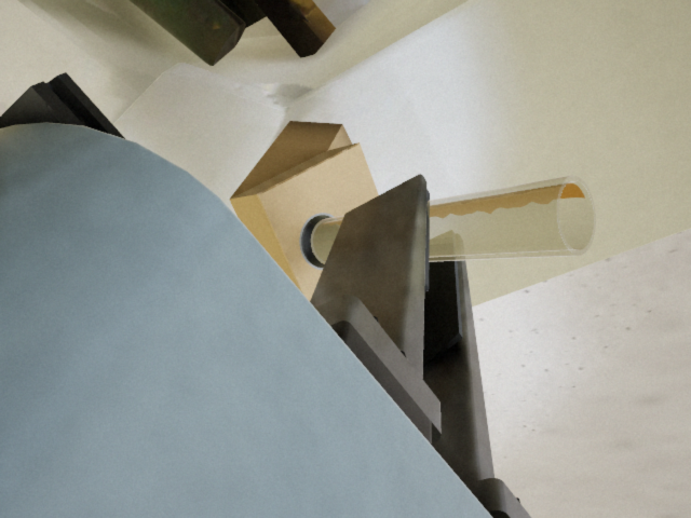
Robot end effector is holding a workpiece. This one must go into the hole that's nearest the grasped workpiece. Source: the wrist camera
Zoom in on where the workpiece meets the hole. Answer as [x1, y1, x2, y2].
[240, 130, 450, 340]
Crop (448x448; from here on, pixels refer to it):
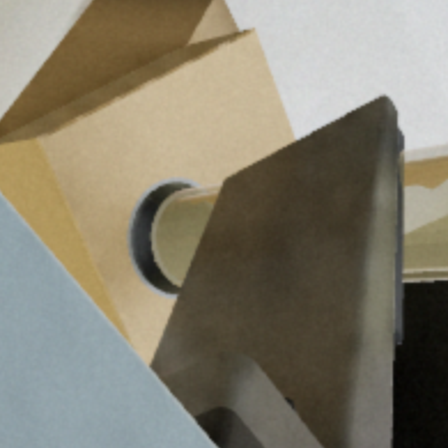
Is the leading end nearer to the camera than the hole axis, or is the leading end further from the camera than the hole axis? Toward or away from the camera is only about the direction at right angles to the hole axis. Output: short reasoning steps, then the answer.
Leading end at x=192, y=239, hole at x=178, y=238
Gap along the axis ≈ 9.4 mm
Pushed straight in, it lands at x=164, y=239
Its miss has a component of 14.5 px nearer to the camera
Scale that way ≈ 4.15 px/mm
Offset = 14.5 / 4.15 = 3.5 mm
=> Nearer
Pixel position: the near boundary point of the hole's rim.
x=131, y=238
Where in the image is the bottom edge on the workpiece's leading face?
x=194, y=290
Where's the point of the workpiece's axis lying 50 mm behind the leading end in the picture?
x=388, y=218
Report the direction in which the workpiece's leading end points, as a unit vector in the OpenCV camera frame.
[-0.61, 0.04, 0.79]
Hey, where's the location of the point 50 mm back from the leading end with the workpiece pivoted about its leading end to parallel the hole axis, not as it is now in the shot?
x=389, y=238
